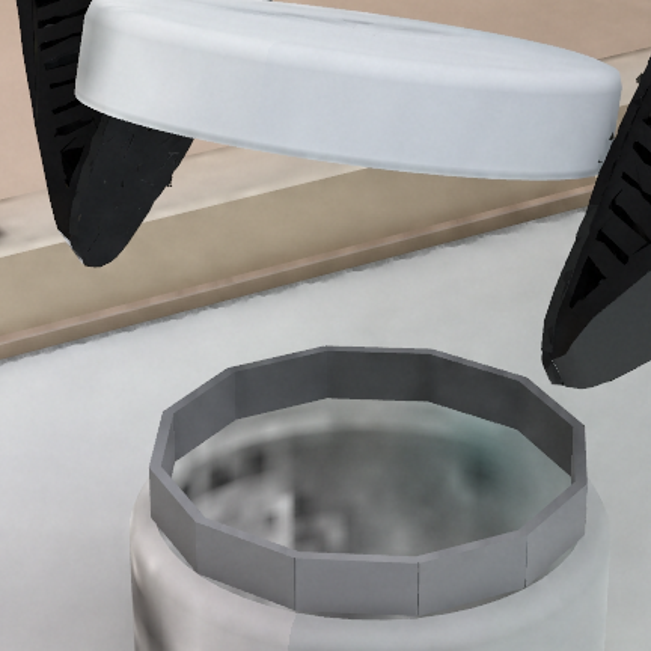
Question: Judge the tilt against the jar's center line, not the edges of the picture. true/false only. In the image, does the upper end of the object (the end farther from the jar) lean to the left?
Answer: false
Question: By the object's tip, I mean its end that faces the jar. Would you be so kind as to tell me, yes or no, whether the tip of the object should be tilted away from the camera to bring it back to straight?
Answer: Yes
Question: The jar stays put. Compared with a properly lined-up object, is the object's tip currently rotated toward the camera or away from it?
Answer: The tip is rotated 16° toward the camera.
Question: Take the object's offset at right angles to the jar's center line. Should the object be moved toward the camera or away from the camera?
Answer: away from the camera
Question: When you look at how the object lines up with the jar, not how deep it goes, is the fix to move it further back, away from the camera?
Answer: Yes
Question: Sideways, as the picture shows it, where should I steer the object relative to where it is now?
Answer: Further right
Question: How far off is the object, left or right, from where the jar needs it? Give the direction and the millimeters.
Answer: 4 mm left
